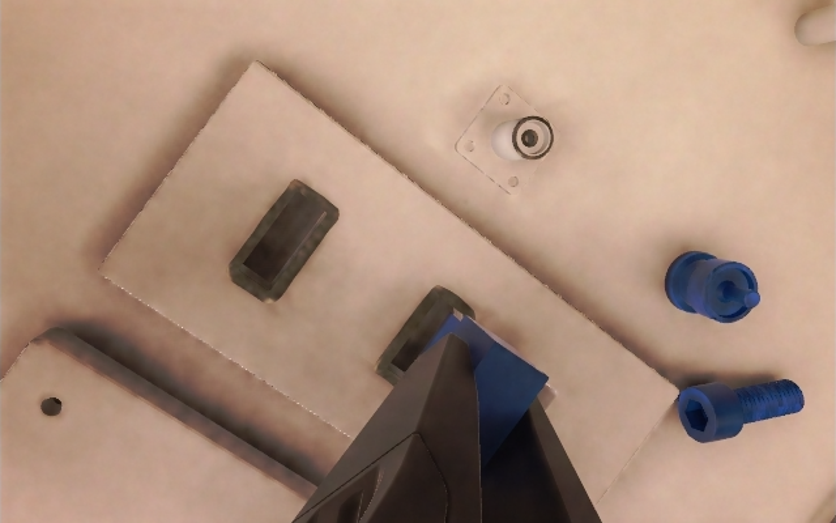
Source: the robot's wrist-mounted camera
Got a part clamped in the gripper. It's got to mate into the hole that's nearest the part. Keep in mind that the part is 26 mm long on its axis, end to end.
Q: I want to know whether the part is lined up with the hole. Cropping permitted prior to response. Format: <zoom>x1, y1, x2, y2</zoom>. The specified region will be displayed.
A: <zoom>320, 270, 530, 480</zoom>
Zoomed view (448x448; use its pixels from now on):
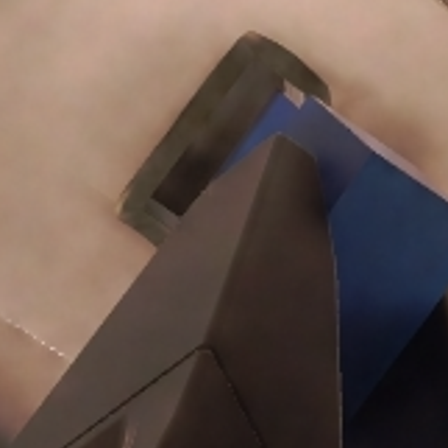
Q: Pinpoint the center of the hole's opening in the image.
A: (236, 160)
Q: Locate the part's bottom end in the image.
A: (258, 190)
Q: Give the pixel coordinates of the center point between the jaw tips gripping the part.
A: (310, 220)
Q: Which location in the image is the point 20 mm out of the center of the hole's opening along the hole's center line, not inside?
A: (283, 222)
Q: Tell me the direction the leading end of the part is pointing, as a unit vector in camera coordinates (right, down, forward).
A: [-0.24, -0.19, 0.95]
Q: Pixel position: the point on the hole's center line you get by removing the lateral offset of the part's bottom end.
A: (254, 184)
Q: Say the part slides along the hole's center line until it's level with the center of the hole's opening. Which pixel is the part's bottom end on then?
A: (240, 166)
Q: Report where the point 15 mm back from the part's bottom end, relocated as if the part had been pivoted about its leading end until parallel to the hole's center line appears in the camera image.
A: (297, 241)
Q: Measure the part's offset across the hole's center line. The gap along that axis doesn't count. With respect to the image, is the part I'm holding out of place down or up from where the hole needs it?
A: down
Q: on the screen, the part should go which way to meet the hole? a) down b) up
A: b
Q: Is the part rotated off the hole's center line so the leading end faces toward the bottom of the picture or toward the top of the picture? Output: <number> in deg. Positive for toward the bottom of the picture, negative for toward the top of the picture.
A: -3
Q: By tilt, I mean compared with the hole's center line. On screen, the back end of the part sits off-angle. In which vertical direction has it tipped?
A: Down
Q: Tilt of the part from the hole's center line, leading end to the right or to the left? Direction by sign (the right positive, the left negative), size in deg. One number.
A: -4
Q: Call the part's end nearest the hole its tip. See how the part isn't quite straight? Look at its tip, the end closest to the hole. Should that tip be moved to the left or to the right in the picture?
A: Right
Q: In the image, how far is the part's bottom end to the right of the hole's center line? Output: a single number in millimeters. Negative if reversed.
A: 0.3
